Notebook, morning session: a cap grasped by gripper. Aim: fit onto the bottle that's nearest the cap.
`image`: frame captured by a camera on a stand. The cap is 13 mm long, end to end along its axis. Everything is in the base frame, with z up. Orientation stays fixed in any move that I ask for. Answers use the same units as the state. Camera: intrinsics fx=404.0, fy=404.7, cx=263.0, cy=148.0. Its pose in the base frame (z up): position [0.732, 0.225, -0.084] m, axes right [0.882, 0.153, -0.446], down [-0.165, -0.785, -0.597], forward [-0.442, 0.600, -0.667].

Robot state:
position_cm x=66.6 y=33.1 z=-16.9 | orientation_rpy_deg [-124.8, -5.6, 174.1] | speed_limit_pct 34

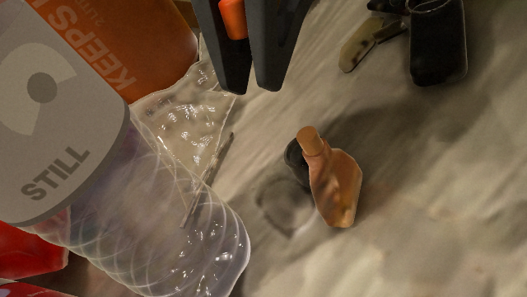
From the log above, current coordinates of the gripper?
x=66.6 y=33.1 z=-16.9

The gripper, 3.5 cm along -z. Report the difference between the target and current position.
x=0.0 y=0.0 z=-3.5
